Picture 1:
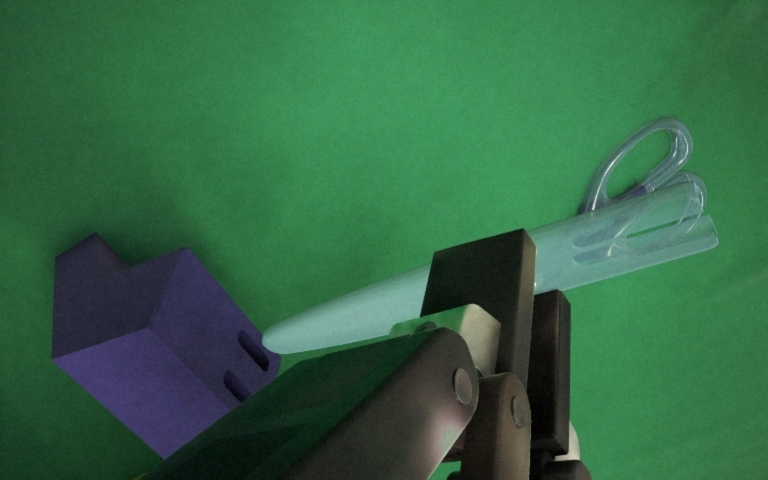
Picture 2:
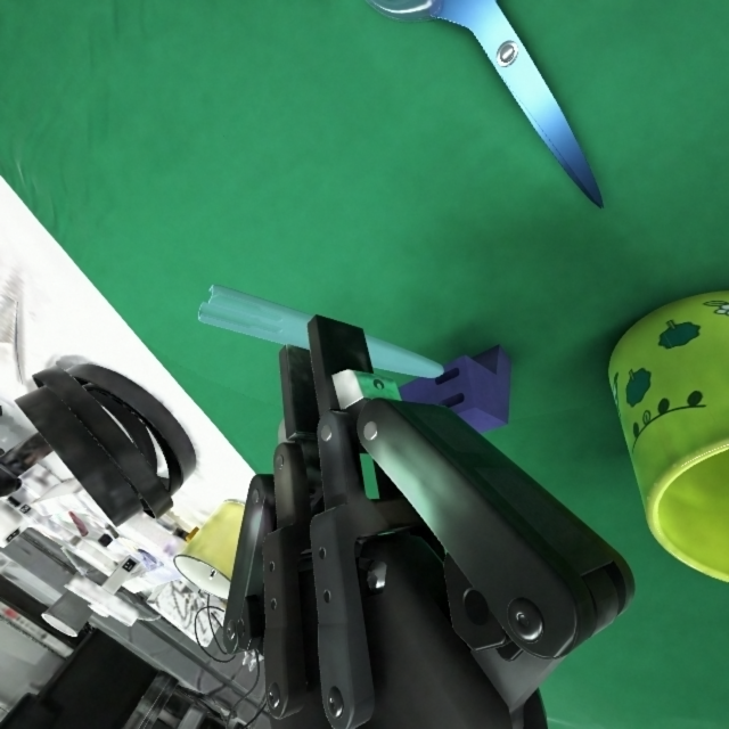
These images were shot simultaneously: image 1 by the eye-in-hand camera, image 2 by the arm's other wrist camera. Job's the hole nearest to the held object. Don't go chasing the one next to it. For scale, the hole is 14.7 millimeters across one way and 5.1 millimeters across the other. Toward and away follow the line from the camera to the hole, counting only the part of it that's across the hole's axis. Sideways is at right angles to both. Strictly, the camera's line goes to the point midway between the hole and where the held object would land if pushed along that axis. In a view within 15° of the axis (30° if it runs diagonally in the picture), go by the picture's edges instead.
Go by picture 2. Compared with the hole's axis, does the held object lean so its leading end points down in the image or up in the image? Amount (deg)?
Up, 9 degrees
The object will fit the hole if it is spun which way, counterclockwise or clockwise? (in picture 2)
clockwise
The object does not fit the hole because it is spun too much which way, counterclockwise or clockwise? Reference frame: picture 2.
counterclockwise
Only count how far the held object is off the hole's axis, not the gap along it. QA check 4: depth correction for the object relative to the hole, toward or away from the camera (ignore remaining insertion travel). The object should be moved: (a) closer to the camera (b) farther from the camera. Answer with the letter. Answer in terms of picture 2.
a
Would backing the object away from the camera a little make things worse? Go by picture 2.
Yes
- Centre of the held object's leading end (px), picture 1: (265, 344)
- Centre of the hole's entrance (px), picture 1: (253, 350)
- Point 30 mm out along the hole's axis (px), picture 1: (349, 321)
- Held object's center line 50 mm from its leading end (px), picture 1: (422, 297)
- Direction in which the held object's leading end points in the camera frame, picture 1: [-0.82, 0.29, 0.49]
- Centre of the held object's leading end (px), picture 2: (441, 373)
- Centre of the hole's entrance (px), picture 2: (446, 376)
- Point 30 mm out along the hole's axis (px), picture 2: (407, 354)
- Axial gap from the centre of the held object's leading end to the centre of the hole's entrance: 4.0 mm
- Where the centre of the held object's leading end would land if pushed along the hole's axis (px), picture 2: (446, 375)
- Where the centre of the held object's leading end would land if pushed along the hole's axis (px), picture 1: (253, 347)
